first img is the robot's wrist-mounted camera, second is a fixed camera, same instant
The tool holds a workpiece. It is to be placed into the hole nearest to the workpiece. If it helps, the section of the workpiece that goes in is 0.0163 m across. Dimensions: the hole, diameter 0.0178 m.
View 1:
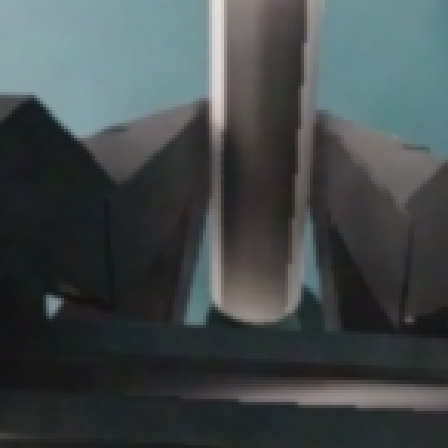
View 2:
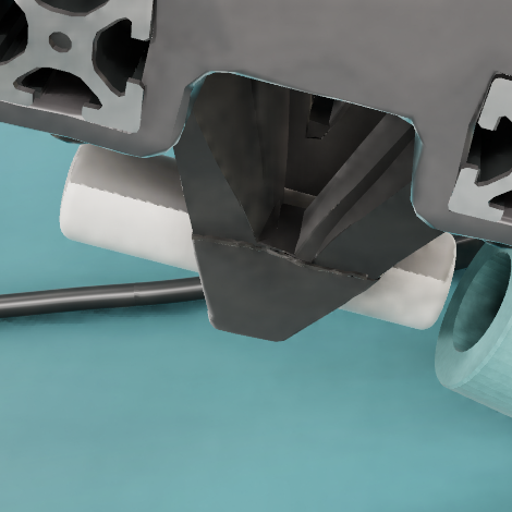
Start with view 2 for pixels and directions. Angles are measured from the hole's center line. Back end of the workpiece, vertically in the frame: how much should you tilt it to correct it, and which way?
11°, up
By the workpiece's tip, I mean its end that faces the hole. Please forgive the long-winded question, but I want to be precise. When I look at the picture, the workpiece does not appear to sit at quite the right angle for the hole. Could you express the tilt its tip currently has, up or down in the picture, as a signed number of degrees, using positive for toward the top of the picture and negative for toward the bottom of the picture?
+11°
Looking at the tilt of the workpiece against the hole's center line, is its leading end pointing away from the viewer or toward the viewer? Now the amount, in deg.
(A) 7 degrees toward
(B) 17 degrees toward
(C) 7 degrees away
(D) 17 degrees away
A
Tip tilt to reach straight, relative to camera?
7° away from the camera.
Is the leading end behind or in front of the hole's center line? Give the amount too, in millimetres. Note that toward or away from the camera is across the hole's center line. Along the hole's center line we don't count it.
Behind, 0.5 mm
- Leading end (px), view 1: x=255, y=299
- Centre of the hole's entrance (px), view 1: x=251, y=324
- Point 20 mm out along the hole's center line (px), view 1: x=257, y=249
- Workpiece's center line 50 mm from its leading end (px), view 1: x=269, y=22
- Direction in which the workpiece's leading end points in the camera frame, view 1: [-0.03, 0.87, 0.50]
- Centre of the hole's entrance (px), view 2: x=481, y=301
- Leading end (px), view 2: x=443, y=283
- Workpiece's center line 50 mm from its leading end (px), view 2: x=131, y=198
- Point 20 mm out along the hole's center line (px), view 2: x=371, y=248
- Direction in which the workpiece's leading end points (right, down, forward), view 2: [0.96, 0.25, 0.14]
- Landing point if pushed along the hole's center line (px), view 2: x=480, y=301
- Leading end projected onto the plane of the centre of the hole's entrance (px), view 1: x=253, y=322
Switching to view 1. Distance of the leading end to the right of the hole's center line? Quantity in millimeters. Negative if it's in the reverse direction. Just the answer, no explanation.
0.3
